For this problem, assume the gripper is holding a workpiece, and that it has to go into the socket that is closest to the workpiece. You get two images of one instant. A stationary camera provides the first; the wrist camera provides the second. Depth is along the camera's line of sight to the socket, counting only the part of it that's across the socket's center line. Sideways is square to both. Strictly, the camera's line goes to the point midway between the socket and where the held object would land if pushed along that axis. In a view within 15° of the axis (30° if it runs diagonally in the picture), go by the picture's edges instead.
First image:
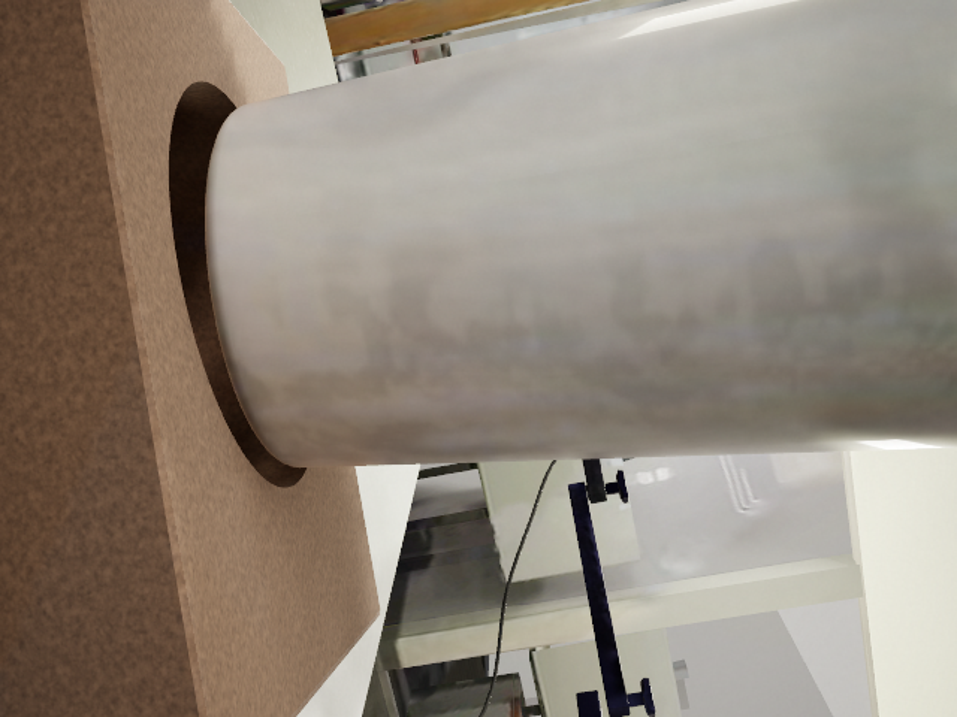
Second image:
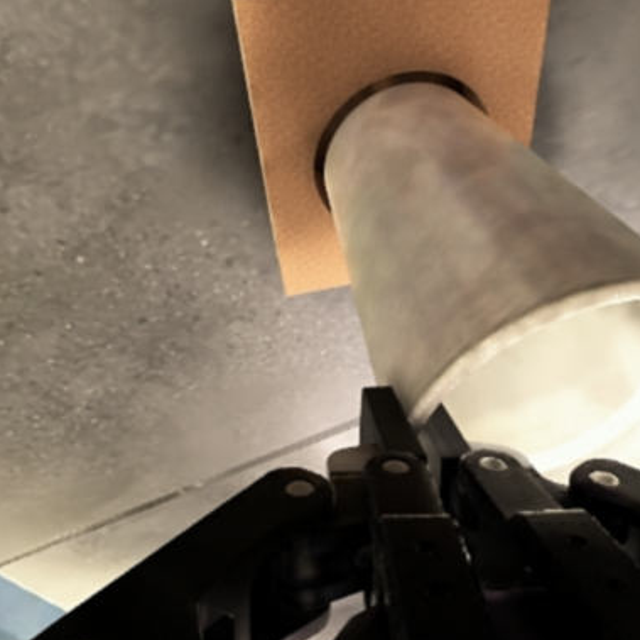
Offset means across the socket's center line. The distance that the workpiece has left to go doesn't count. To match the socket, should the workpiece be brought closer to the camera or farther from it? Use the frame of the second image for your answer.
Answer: Farther
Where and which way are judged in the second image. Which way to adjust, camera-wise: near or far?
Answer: Far.
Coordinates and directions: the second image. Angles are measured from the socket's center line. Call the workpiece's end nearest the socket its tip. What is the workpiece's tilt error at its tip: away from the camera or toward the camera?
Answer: The tip is off by 3° away from the camera.
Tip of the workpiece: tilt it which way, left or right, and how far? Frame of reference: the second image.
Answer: 3° to the right
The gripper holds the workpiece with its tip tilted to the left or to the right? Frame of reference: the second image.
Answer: The tip is tilted to the left.
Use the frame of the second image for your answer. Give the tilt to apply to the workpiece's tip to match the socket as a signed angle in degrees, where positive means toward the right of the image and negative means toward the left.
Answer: +3°
